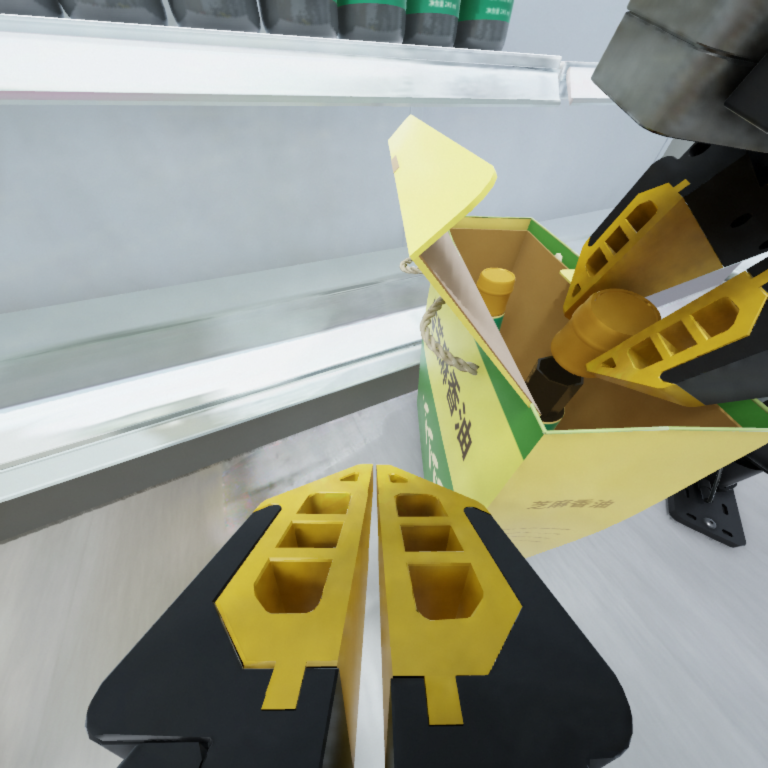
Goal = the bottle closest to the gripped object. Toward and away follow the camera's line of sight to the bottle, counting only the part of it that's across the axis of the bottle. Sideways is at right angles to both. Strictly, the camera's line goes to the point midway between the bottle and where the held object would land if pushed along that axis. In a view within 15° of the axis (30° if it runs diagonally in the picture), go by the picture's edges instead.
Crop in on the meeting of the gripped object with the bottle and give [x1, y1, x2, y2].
[510, 290, 660, 440]
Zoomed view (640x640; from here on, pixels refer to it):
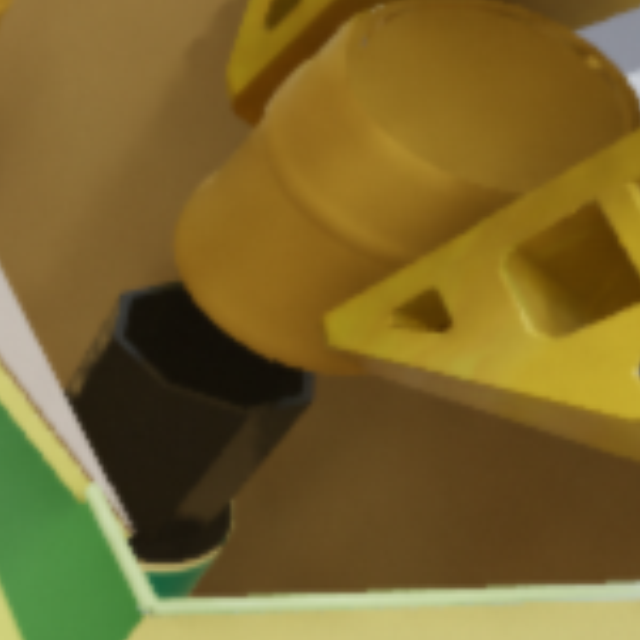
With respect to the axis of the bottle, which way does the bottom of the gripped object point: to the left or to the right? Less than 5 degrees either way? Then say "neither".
Left
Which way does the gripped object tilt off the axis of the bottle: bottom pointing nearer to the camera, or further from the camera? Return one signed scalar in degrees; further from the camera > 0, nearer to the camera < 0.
12
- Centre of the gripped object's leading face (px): (304, 267)
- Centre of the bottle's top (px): (214, 343)
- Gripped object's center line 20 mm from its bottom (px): (405, 171)
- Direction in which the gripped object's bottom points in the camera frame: [0.04, 0.48, 0.88]
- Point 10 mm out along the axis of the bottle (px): (250, 292)
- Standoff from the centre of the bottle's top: 14.7 mm
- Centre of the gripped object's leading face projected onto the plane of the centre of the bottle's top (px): (249, 345)
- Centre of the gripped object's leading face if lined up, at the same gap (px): (268, 266)
